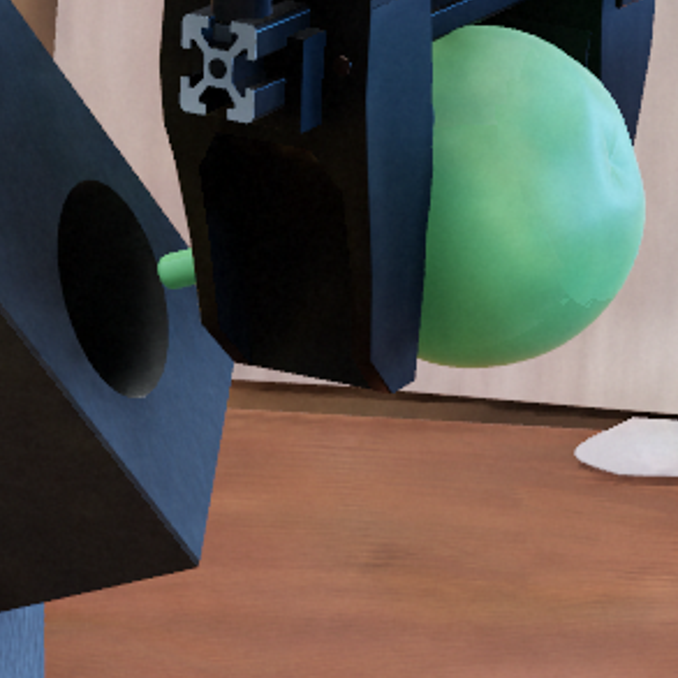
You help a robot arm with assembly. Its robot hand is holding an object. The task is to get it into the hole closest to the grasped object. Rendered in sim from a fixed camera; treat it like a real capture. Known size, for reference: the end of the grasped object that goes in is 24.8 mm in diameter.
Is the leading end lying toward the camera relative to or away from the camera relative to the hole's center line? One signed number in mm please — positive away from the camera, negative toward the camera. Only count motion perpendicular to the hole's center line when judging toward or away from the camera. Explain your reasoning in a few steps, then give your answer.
Leading end at (163,273), hole at (113,288)
Gap along the axis ≈ 4.1 mm
Pushed straight in, it lands at (134,281)
Its miss has a component of 22.1 px away from the camera
Scale that way ≈ 3.61 px/mm
Offset = 22.1 / 3.61 = 6.1 mm
Final answer: 6.1
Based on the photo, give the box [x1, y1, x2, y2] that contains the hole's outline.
[57, 179, 168, 397]
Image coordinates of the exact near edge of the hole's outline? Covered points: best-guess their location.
(64,301)
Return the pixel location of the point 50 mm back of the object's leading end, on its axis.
(534,181)
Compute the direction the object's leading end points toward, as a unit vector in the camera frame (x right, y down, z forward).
[-0.87, 0.23, 0.44]
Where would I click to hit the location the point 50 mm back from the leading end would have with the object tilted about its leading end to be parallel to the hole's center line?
(533,177)
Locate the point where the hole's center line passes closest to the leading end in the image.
(143,281)
